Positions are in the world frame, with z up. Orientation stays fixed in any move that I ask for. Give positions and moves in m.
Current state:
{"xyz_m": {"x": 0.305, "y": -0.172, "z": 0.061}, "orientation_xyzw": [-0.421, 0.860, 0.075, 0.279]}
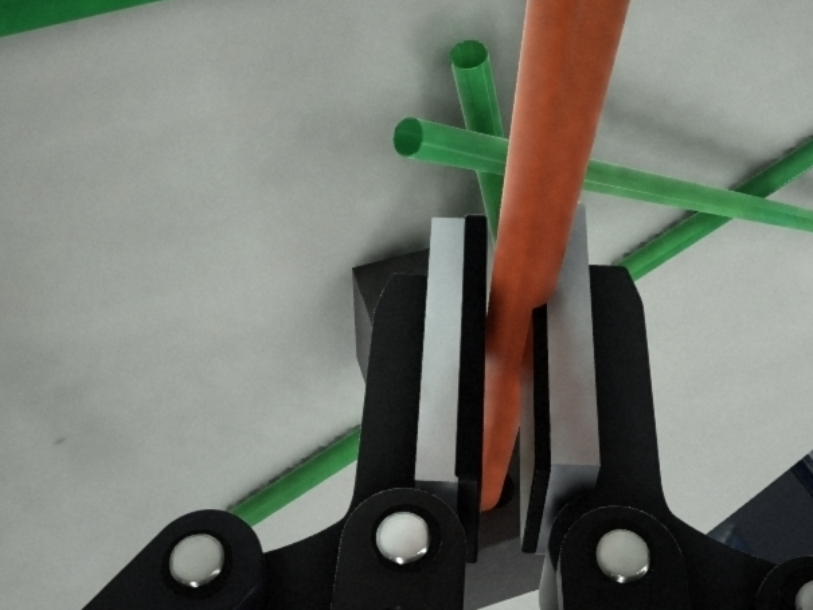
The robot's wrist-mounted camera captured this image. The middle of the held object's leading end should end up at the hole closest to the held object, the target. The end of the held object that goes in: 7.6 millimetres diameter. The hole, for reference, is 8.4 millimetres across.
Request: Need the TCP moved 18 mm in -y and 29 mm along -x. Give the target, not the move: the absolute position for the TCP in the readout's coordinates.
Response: {"x": 0.276, "y": -0.190, "z": 0.061}
